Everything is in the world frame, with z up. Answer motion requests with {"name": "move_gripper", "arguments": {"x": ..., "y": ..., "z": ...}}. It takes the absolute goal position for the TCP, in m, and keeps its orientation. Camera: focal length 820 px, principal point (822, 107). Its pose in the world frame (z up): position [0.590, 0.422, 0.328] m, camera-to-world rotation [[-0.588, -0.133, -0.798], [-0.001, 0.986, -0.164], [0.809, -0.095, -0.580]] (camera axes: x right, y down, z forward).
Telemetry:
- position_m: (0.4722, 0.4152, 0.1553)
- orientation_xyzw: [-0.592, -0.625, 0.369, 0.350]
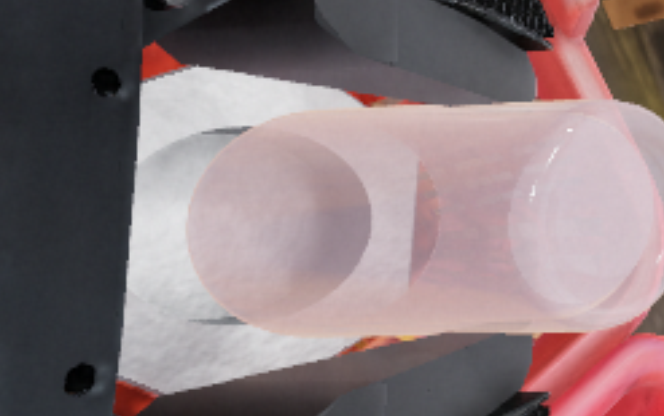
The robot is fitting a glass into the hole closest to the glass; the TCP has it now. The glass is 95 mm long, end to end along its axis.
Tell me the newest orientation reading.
[-0.592, -0.625, 0.369, 0.350]

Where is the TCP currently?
(0.4722, 0.4152, 0.1553)
